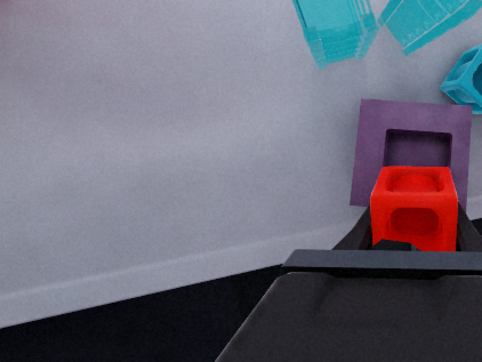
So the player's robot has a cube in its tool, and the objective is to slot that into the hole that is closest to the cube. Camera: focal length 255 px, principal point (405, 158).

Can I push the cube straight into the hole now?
No. Tilt the cube's tail end 26° toward the top of the picture, pivoting on its leading end. Roll it 4° clockwise, as seen from its tail end. Move the cube 0.0230 m toward the top of the picture. Then push it straight in.
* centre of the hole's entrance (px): (416, 163)
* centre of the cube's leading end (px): (415, 196)
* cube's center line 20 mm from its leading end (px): (414, 211)
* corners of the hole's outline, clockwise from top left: (386, 128), (452, 133), (448, 200), (379, 194)
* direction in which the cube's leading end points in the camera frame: [0.06, -0.33, 0.94]
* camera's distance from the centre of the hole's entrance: 18.6 cm
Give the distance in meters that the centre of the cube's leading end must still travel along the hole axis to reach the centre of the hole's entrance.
Unclear from nearly end-on: about 0.0000 to 0.0160 m. A look from the side would help.
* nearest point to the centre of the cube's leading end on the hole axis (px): (416, 162)
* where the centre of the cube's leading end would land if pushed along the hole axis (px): (415, 195)
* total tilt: 26°
